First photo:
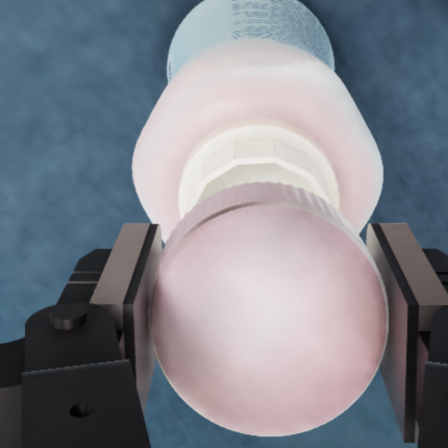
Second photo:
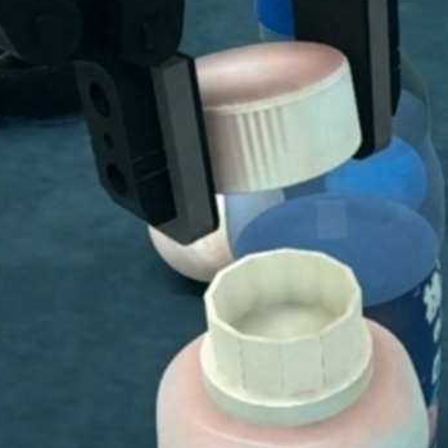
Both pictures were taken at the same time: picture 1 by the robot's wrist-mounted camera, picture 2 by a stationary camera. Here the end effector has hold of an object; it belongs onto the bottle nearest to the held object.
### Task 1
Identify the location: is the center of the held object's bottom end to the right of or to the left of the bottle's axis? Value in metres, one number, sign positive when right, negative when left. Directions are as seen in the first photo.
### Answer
0.0004

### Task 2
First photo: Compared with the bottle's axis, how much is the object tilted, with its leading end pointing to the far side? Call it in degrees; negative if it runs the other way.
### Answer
11

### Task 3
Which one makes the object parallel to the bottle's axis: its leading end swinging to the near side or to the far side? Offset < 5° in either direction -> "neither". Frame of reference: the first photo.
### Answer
Near side
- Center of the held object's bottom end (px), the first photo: [264, 289]
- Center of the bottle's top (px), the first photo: [259, 227]
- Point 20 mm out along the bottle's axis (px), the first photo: [261, 268]
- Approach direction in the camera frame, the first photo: [0.06, -0.24, 0.97]
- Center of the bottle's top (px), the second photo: [283, 293]
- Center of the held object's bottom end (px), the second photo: [264, 154]
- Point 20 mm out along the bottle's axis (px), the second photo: [277, 217]
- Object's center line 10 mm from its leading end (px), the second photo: [255, 108]
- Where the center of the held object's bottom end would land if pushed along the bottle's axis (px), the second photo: [275, 287]
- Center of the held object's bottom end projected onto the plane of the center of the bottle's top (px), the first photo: [261, 215]

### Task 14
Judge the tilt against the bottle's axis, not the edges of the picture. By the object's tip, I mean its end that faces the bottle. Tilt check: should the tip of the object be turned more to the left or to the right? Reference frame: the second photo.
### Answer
left

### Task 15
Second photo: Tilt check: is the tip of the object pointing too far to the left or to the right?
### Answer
right
